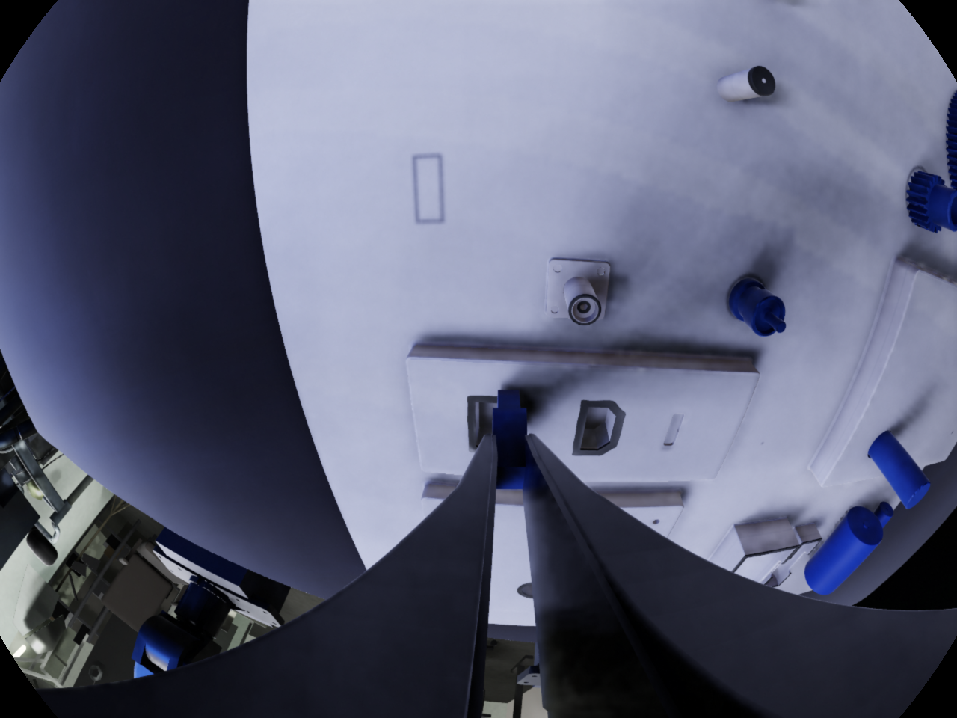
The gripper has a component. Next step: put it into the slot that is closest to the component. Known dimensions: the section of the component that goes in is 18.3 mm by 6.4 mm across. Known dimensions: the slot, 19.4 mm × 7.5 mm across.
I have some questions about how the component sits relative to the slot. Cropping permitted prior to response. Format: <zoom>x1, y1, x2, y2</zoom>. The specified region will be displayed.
<zoom>400, 280, 610, 490</zoom>
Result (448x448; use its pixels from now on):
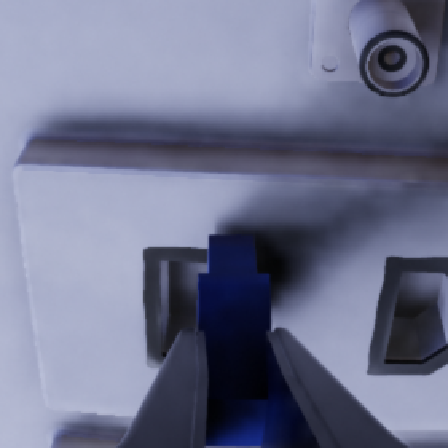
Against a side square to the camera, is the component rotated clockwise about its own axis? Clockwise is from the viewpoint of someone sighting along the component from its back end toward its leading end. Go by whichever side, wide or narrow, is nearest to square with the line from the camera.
Yes
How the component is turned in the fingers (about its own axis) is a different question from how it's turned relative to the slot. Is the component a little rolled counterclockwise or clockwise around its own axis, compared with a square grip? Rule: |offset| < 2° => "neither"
neither
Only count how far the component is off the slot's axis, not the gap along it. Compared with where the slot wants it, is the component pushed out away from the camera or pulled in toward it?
Pulled in
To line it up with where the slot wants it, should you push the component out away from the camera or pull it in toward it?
Push out
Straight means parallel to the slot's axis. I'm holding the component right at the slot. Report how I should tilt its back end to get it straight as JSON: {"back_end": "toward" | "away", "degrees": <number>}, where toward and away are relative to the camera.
{"back_end": "toward", "degrees": 4}
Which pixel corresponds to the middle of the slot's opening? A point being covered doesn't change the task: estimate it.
(184,312)
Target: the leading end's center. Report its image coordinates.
(229,283)
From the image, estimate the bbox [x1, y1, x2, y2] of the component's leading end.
[206, 234, 254, 327]
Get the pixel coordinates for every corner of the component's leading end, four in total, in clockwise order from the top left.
(208,234), (254,235), (247,327), (206,327)
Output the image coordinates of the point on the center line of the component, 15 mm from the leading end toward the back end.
(231,358)
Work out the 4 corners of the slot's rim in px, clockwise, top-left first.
(159,260), (210,263), (207,360), (160,356)
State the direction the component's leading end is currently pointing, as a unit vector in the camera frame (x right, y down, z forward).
[0.03, -0.56, 0.83]
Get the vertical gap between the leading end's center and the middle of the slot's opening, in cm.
0.11
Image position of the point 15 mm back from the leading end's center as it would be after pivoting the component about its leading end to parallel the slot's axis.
(222,352)
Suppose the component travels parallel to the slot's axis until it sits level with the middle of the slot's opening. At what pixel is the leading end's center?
(229,278)
